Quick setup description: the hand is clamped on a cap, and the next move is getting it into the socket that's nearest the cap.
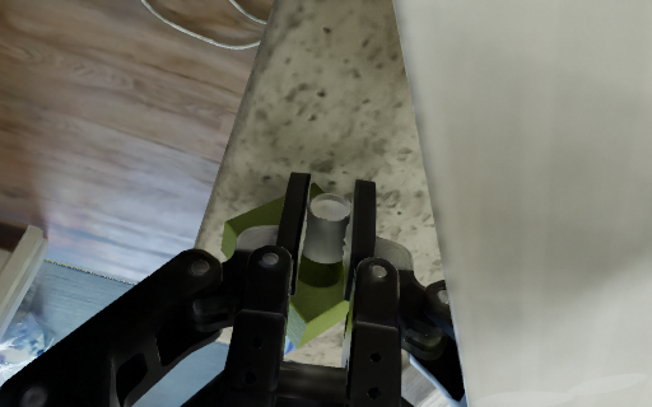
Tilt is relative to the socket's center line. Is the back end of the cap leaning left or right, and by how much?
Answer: Left, 9.8°
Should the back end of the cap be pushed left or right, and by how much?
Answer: Right, 9.8°
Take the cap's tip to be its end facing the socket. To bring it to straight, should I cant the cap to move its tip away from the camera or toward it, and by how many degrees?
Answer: Tip away from the camera, 7.5°
